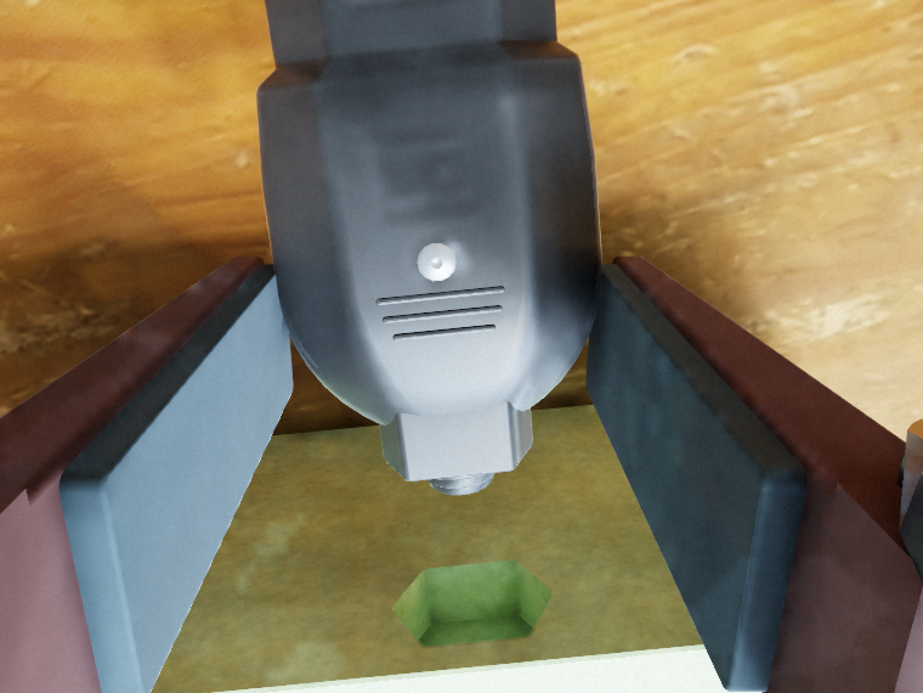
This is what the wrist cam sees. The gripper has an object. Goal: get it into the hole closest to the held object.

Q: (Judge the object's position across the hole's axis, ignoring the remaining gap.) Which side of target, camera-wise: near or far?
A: Near.

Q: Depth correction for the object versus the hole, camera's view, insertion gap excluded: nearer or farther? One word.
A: farther

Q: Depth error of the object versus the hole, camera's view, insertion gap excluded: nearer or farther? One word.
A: nearer
